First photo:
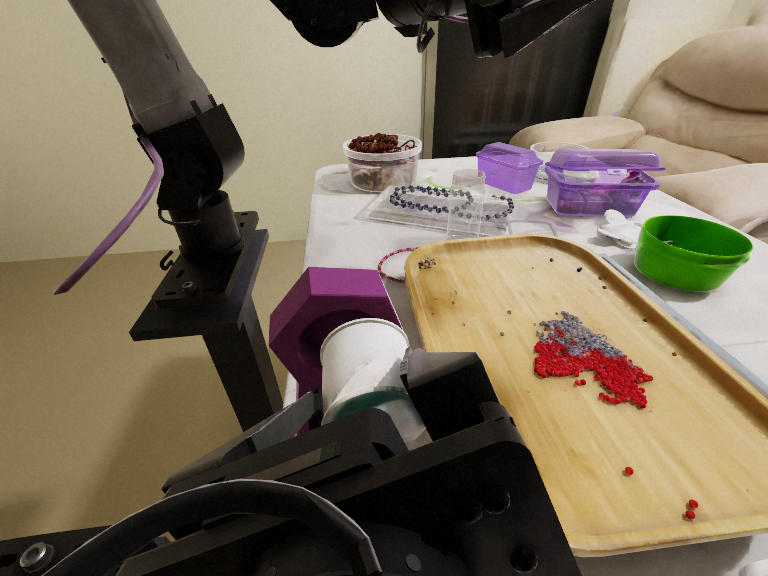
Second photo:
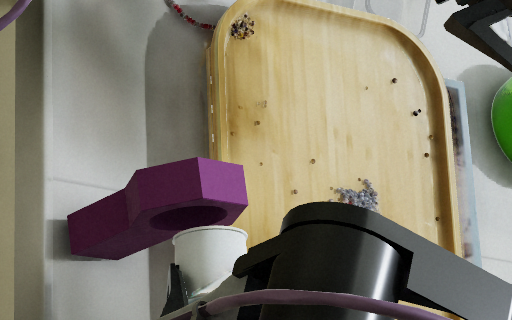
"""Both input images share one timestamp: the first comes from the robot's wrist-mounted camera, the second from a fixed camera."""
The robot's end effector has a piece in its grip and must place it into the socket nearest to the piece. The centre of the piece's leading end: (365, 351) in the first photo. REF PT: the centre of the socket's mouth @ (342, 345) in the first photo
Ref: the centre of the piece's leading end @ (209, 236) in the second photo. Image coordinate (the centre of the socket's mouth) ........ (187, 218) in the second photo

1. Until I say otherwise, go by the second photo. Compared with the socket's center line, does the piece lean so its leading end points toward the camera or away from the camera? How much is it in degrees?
away, 1°

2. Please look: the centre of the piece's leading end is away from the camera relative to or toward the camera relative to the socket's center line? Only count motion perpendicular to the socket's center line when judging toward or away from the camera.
away

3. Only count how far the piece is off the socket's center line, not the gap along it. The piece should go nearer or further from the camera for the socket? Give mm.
Nearer, 1 mm.

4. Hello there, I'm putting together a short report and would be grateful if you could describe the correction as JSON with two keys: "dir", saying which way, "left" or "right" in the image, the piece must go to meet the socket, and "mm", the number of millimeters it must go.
{"dir": "left", "mm": 12}
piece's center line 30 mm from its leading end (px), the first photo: (372, 396)
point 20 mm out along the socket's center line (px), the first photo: (347, 370)
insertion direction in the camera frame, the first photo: [-0.22, -0.56, 0.80]
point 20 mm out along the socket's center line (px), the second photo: (191, 247)
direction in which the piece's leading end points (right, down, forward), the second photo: [-0.06, -0.94, 0.33]
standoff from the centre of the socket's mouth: 14 mm
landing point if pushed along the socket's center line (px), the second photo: (207, 216)
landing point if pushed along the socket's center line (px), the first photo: (360, 334)
